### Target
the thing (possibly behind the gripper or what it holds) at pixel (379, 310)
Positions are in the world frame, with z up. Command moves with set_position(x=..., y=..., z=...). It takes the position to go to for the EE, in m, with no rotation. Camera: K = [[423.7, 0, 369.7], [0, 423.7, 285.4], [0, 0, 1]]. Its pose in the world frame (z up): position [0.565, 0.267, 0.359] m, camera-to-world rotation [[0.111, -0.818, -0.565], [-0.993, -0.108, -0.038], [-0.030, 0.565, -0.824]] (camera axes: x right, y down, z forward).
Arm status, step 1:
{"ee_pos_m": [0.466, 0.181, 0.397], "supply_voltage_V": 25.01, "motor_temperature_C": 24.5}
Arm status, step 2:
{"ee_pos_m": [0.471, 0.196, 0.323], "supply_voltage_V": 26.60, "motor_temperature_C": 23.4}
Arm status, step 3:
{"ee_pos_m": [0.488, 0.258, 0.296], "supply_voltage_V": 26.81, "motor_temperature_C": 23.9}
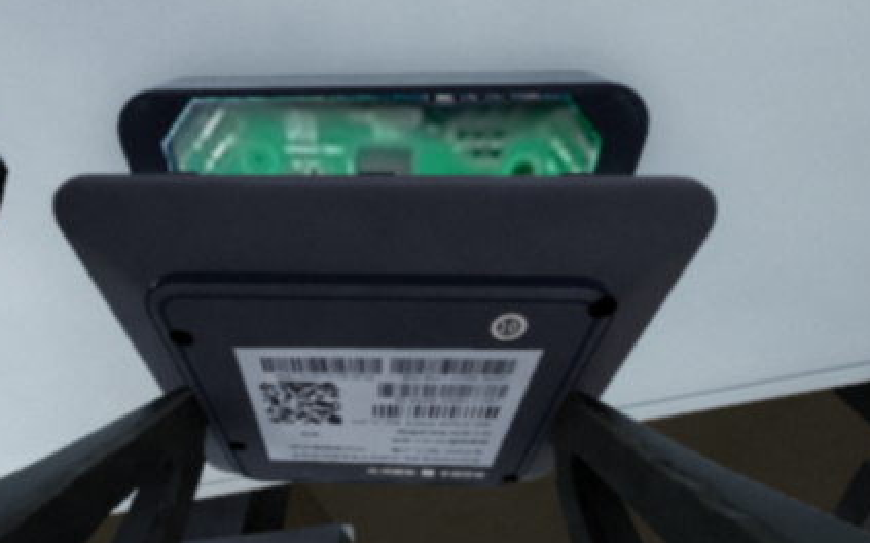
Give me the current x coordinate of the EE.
0.488
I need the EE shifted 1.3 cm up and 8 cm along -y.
set_position(x=0.488, y=0.178, z=0.309)
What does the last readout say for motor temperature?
23.9 C
